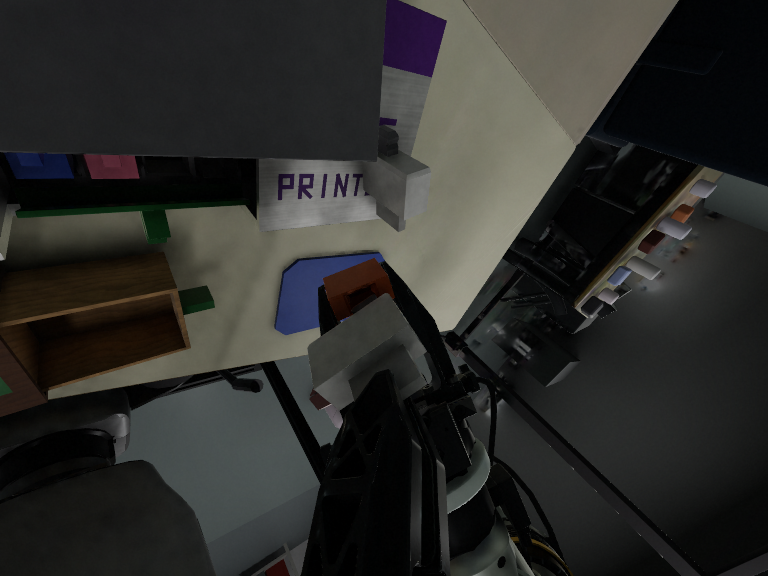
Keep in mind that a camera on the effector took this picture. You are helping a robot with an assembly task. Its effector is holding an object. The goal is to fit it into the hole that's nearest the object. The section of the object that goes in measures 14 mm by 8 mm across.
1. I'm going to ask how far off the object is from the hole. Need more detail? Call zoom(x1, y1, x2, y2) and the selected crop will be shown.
zoom(310, 230, 440, 360)
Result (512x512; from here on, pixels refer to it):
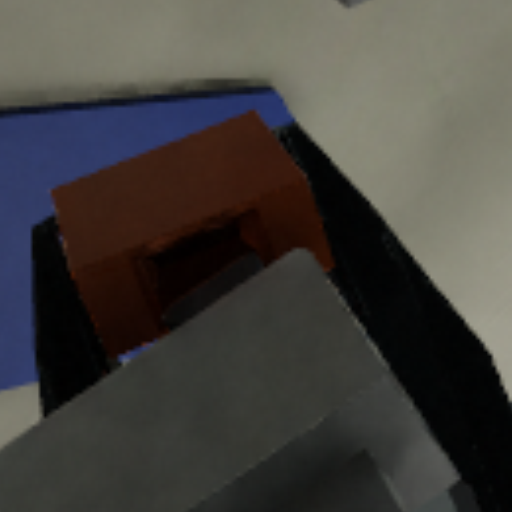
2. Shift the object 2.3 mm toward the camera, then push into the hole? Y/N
No. Swing the object's tail end 6° toward the camera, pivoting on its leading end. Roll it 14° clockwise, as seen from its tail end. Then make that move, and push it straight in.
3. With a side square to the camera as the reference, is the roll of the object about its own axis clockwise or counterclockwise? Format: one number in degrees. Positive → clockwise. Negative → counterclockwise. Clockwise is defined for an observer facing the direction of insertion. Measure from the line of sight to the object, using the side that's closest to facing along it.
-10
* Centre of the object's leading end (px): (217, 291)
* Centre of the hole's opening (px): (208, 270)
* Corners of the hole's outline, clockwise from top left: (135, 260), (254, 212), (278, 279), (163, 326)
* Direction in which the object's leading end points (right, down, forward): [-0.30, -0.47, 0.83]
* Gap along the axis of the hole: 2.1 mm
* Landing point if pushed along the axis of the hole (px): (214, 284)
